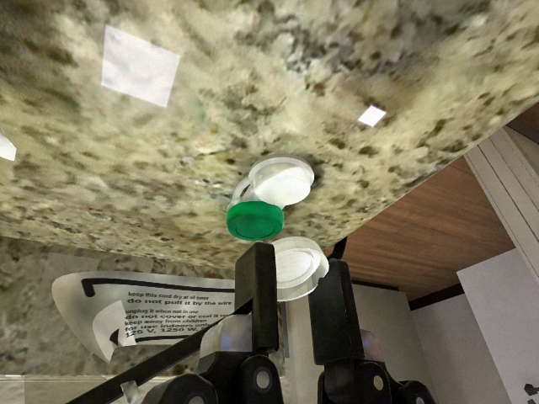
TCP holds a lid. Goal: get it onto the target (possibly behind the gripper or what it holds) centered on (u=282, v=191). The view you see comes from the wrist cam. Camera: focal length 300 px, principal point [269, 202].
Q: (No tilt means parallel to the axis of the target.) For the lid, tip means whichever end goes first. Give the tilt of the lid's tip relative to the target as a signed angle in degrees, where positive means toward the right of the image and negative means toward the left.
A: -11°
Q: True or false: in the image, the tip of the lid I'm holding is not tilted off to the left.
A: False
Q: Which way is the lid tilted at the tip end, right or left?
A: Left
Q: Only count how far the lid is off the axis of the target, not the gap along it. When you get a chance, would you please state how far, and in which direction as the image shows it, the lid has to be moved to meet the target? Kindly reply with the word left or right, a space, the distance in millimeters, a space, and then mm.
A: right 0.7 mm
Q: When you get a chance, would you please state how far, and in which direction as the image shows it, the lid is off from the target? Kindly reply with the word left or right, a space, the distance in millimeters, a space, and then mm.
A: left 0.7 mm
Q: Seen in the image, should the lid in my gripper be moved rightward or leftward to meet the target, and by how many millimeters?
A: Rightward, 0.7 mm
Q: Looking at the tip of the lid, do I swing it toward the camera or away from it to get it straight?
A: Toward
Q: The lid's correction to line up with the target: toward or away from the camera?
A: Toward
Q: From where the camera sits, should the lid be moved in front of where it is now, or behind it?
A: in front
